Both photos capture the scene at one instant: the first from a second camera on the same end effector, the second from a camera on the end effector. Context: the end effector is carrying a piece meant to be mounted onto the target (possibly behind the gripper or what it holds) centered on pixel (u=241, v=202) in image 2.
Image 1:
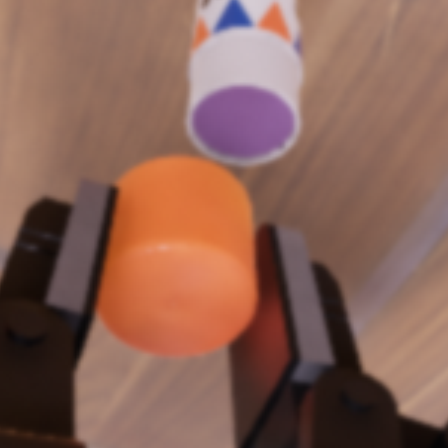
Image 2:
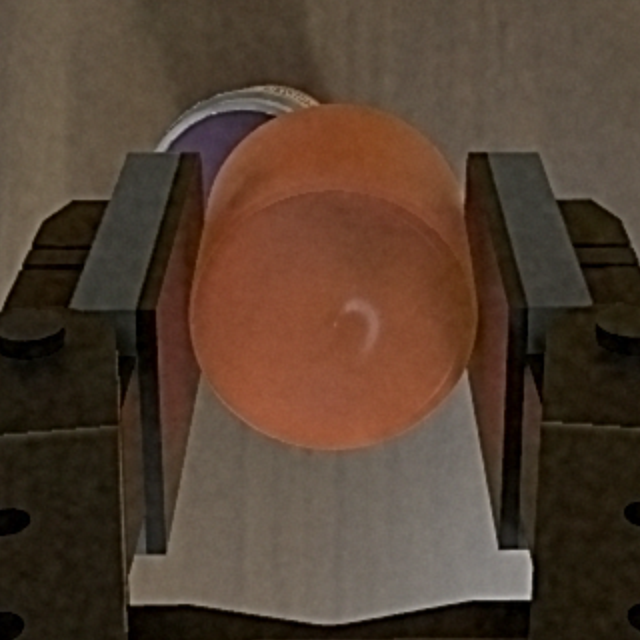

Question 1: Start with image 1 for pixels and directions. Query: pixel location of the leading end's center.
(178, 216)
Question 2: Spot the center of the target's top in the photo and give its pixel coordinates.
(243, 126)
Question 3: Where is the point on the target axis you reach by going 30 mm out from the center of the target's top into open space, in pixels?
(236, 233)
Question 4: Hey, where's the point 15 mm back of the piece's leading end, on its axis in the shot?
(176, 267)
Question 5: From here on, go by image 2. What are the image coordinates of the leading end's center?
(336, 227)
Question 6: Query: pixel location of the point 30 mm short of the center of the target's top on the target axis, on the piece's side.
(225, 225)
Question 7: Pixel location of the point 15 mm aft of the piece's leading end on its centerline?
(334, 282)
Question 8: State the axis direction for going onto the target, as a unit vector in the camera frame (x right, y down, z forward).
[-0.05, -0.03, 1.00]
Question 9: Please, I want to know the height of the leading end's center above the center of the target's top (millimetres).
29
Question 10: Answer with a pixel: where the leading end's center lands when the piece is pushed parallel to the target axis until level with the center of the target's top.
(335, 204)
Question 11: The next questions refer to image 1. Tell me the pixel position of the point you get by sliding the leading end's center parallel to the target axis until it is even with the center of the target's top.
(192, 112)
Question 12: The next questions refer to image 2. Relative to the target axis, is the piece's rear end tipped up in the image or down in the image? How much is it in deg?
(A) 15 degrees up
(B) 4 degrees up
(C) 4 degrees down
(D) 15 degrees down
D
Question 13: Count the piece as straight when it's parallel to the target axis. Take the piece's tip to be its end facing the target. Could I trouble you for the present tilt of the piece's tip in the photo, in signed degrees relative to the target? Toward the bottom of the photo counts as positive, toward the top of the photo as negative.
-15°
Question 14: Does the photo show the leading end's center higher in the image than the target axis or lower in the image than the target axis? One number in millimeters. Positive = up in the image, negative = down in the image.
0
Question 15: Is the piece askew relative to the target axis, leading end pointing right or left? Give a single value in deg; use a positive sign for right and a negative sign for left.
1
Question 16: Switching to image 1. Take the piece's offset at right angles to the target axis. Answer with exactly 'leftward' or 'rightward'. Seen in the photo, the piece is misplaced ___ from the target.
leftward
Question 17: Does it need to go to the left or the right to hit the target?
right
